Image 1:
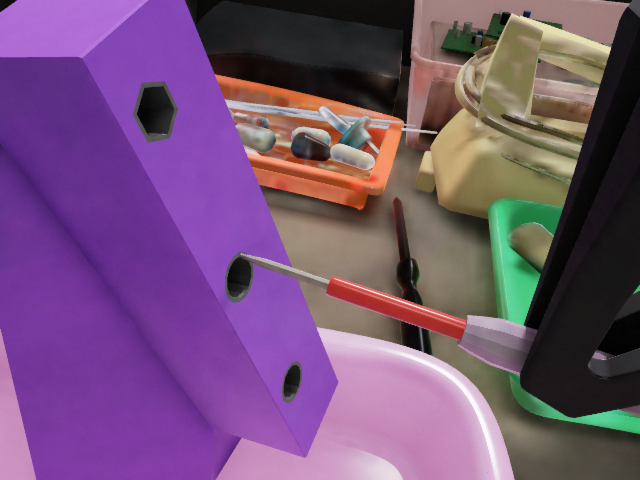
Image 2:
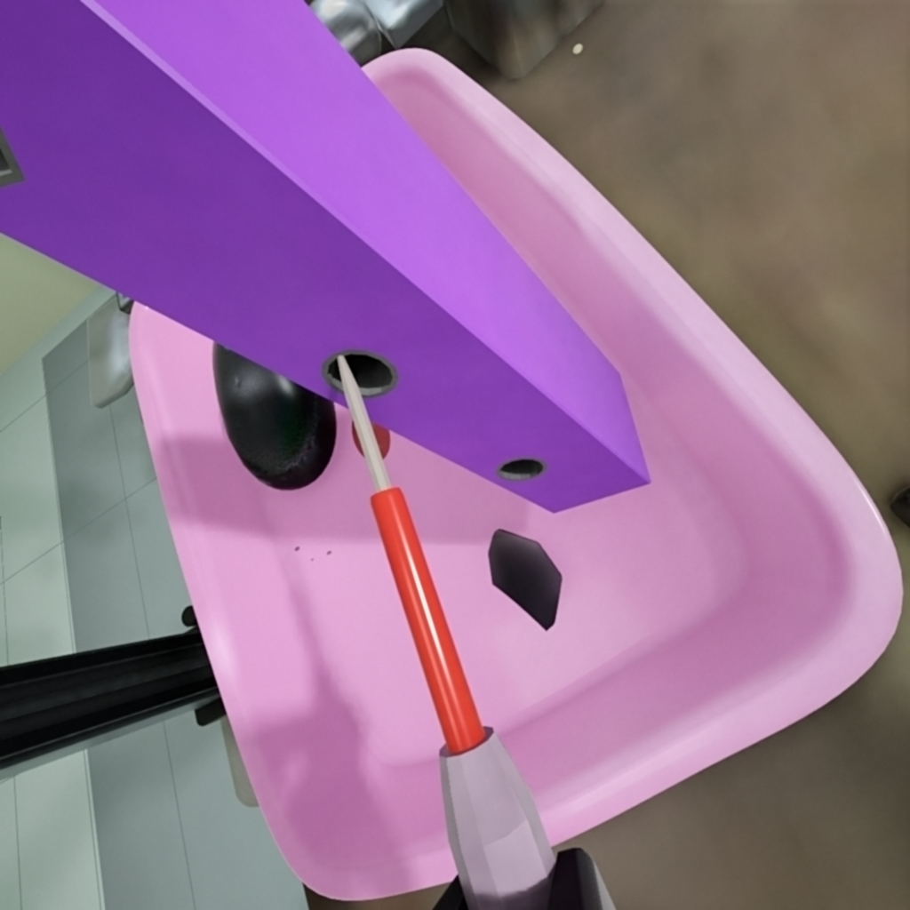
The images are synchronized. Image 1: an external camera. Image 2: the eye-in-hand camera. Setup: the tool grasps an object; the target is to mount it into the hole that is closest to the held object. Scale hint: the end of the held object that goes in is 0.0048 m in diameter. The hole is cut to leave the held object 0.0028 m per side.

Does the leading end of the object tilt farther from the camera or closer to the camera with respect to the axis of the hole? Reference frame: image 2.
Closer
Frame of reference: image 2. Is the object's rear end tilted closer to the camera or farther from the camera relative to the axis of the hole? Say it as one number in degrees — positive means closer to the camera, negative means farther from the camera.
-9
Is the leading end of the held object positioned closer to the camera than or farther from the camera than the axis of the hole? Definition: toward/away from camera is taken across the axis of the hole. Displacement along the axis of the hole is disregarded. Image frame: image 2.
Closer
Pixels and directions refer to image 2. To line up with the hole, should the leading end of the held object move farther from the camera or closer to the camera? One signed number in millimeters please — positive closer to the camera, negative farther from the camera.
-5
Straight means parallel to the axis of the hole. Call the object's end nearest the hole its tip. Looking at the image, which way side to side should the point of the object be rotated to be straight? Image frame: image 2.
Right
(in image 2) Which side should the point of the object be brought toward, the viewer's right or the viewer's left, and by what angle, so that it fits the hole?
The viewer's right, 21°
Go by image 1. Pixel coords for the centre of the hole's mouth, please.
[239, 277]
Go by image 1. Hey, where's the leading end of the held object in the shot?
[240, 255]
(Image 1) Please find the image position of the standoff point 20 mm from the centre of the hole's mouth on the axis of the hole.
[313, 290]
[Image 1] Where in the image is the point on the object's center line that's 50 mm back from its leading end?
[445, 324]
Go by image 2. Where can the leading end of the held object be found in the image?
[340, 357]
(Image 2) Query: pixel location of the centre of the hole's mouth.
[360, 375]
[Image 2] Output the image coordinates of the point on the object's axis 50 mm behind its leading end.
[455, 706]
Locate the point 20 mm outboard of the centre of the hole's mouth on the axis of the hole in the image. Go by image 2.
[351, 487]
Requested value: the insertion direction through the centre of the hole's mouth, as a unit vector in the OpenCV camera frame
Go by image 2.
[-0.04, -0.87, 0.49]
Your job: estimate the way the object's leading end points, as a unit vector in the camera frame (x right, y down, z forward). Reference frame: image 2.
[-0.34, -0.91, 0.25]
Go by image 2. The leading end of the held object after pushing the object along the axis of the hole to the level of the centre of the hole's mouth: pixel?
[341, 351]
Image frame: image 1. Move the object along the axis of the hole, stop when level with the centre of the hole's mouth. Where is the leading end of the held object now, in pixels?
[236, 254]
